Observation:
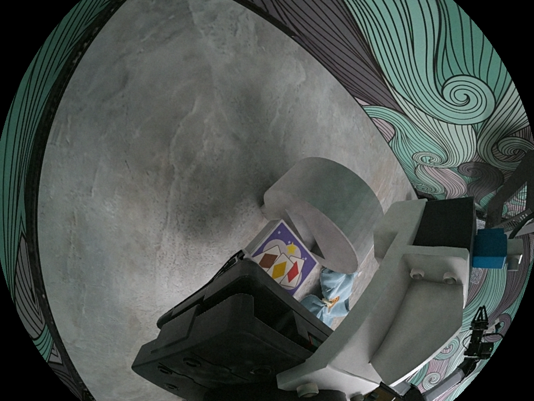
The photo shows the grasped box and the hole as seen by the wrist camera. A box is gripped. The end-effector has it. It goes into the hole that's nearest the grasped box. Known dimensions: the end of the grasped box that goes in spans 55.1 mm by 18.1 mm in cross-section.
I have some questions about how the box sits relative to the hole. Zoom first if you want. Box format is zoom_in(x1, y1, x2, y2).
zoom_in(250, 180, 360, 290)
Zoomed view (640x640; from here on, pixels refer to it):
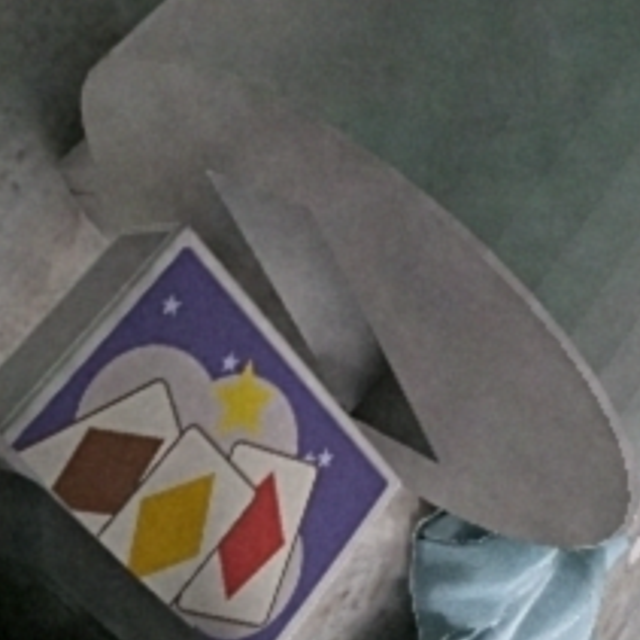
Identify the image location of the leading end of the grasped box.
[269, 356]
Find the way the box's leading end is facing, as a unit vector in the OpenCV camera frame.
[0.64, -0.65, 0.41]
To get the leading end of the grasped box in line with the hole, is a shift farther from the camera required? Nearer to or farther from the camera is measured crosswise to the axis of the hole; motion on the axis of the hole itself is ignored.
no
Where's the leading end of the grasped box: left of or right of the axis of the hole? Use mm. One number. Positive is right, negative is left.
-4
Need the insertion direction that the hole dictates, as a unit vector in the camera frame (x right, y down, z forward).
[0.69, -0.66, 0.31]
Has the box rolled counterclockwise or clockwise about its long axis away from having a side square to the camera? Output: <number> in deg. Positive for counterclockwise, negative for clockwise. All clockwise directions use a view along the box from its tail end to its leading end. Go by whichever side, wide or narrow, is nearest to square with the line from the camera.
-29
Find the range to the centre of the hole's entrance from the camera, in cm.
15.1 cm
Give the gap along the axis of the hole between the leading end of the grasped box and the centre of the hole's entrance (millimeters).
5 mm
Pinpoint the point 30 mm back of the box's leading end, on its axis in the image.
[142, 512]
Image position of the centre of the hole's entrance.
[333, 329]
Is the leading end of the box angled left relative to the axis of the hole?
yes
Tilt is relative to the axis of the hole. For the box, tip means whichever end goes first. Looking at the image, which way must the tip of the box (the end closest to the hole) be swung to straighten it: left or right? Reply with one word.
right
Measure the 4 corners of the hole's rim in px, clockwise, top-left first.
[203, 167], [309, 207], [440, 465], [349, 416]
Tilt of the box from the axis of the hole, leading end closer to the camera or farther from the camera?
farther
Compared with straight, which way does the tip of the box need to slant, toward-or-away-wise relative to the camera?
Toward the camera
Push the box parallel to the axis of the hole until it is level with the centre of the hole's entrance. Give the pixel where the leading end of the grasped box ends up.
[291, 332]
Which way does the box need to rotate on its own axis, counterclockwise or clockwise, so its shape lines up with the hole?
clockwise
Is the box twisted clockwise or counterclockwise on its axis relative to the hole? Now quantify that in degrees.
counterclockwise, 19°
